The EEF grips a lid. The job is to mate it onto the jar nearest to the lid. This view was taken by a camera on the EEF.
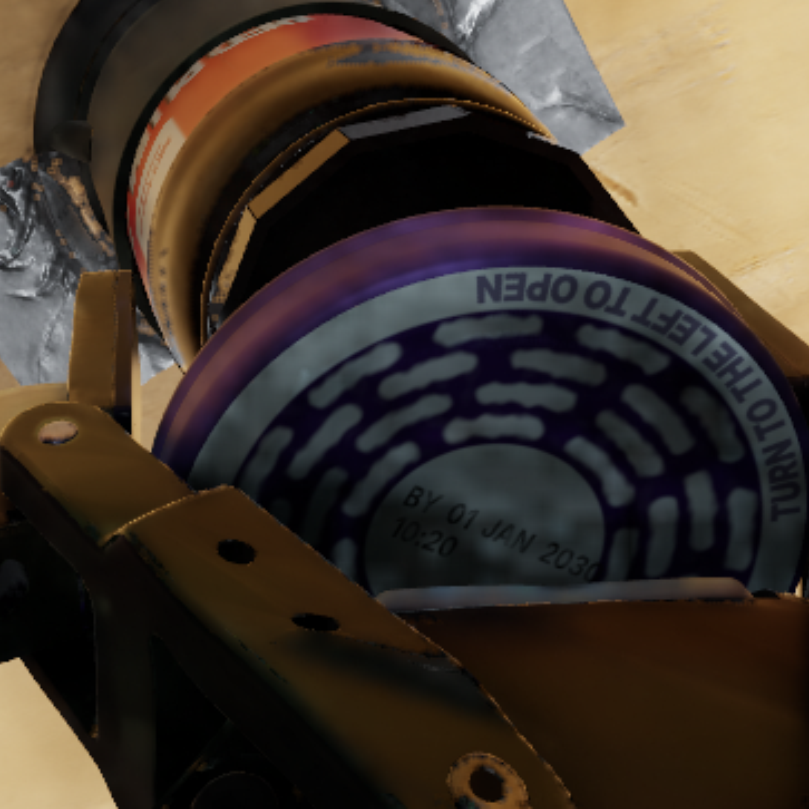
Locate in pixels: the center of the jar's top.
(439, 337)
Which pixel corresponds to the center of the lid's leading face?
(462, 500)
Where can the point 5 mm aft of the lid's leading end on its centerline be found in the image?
(476, 530)
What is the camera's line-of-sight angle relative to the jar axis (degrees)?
29.1
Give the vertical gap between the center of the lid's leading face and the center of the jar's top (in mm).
34.7
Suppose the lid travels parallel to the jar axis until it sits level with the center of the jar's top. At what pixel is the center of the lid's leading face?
(368, 369)
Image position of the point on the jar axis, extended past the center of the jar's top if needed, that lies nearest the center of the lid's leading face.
(552, 460)
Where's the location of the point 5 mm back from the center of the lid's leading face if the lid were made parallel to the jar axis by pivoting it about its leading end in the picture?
(480, 526)
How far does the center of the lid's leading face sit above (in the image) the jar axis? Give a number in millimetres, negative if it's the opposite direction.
-4.2
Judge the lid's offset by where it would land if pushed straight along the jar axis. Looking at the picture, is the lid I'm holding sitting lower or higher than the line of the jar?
lower
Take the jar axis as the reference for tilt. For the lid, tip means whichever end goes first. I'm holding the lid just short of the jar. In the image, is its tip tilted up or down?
Up
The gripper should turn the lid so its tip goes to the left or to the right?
So the tip goes to the left.
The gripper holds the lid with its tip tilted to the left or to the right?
The tip is tilted to the right.
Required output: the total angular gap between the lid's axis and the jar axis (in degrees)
7.4
